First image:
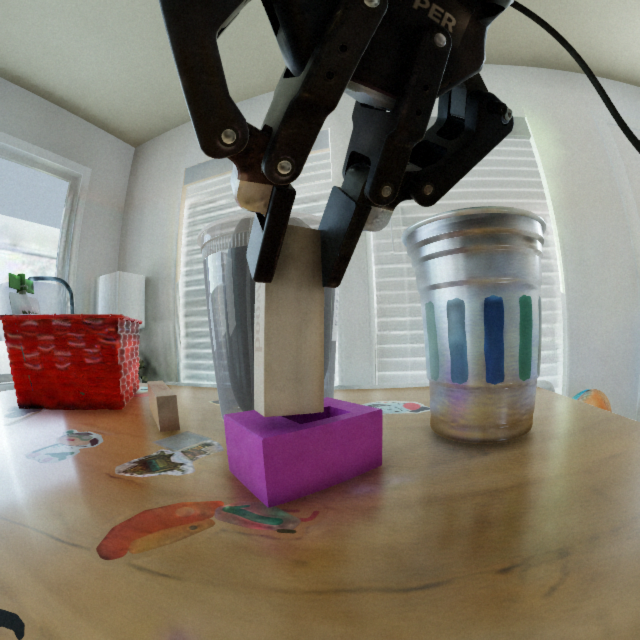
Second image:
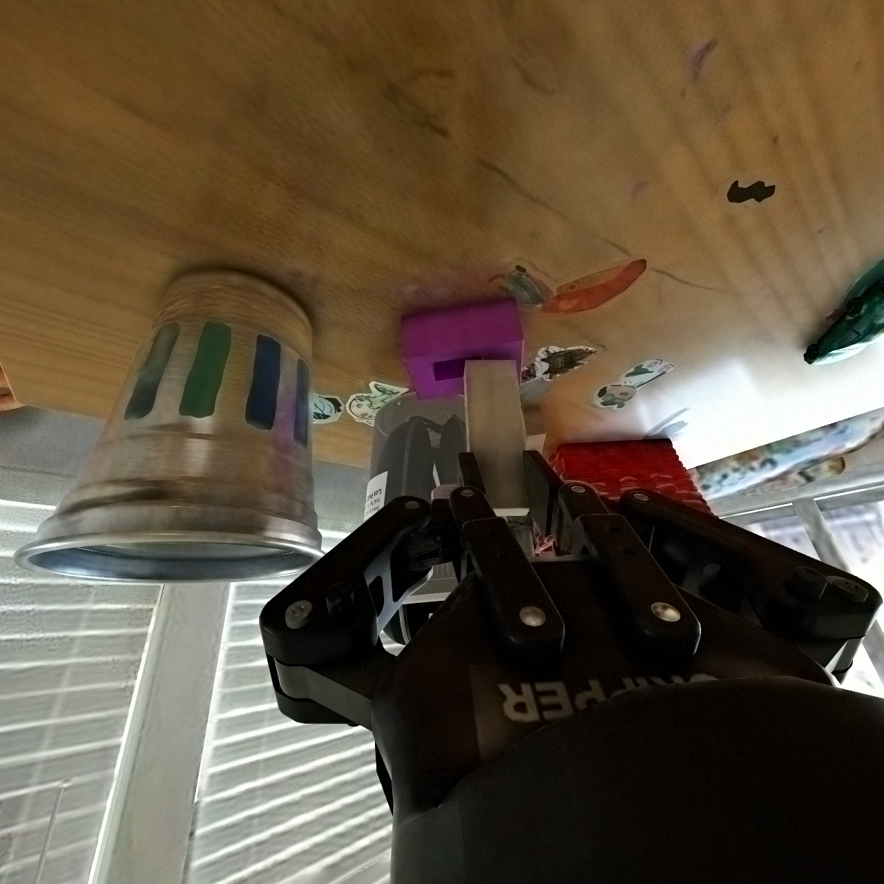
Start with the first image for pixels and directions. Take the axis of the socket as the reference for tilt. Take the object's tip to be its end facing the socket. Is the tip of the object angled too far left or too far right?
Too far left
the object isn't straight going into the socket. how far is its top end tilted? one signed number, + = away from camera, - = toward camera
+3°
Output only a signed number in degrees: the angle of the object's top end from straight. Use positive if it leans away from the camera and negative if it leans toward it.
3
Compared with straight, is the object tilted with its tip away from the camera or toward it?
It's tilted with its tip toward the camera.
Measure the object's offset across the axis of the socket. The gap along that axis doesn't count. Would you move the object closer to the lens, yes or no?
No
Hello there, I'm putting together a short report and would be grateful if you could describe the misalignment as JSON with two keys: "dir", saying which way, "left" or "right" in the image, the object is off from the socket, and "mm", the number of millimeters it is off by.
{"dir": "left", "mm": 12}
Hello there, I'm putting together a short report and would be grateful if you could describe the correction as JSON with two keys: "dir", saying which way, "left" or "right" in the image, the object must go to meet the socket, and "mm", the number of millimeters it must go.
{"dir": "right", "mm": 12}
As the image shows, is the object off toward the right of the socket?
No
